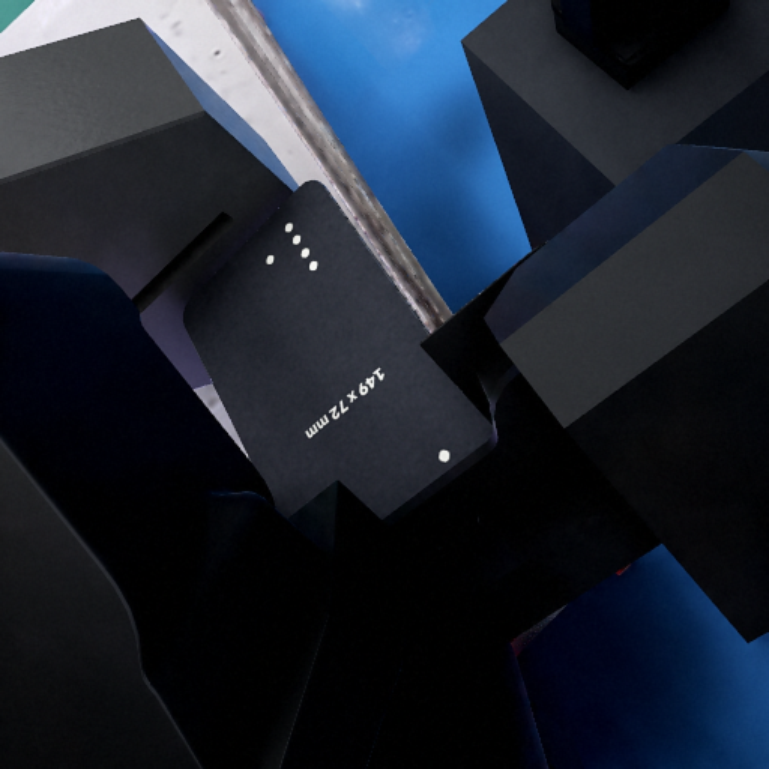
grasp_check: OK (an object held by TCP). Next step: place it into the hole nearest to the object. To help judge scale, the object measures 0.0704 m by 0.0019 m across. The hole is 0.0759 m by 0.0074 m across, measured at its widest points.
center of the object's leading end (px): (243, 245)
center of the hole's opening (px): (150, 292)
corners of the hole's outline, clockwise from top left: (67, 361), (223, 211), (237, 221), (84, 366)
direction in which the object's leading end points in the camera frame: [-0.49, -0.77, 0.42]
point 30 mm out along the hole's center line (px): (184, 357)
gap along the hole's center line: 2.0 mm
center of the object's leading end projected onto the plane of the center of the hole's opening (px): (241, 242)
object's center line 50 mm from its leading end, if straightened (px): (312, 351)
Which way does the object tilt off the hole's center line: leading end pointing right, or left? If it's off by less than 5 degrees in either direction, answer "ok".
ok
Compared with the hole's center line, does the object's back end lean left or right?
left
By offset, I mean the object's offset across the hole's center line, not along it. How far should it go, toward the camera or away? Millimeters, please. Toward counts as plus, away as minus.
-1.3 mm
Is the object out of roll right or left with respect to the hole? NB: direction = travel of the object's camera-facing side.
left
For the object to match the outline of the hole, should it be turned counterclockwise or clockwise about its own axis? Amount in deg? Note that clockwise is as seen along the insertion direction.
clockwise, 5.7 degrees
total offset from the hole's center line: 34.9 mm
